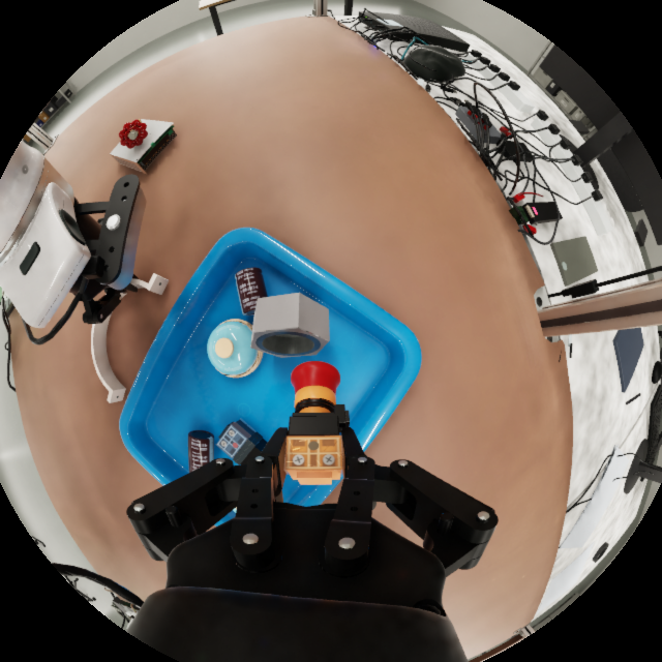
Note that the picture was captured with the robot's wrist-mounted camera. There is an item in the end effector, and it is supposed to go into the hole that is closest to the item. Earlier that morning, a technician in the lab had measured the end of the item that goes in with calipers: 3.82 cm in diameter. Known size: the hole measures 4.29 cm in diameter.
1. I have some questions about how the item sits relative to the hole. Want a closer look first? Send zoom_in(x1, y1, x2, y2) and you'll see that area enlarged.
zoom_in(200, 270, 450, 520)
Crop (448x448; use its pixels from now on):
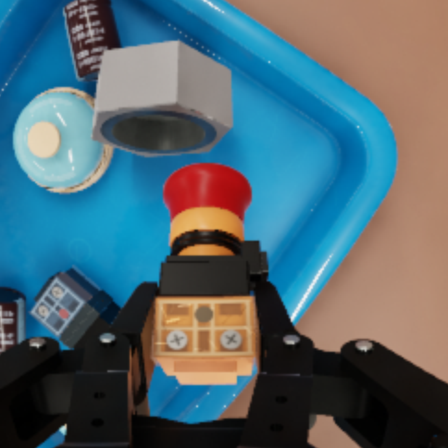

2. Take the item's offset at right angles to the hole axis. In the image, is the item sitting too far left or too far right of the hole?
Right

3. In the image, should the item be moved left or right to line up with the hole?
Left

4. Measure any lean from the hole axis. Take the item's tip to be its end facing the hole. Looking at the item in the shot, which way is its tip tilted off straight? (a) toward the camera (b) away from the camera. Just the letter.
b
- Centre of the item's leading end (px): (207, 187)
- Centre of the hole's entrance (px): (158, 134)
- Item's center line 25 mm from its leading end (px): (207, 236)
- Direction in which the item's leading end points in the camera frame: [-0.03, -0.68, 0.73]
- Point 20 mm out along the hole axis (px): (157, 176)
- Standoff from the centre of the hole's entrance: 25.0 mm
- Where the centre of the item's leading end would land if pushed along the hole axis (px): (206, 133)
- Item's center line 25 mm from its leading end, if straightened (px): (208, 244)
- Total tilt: 23°
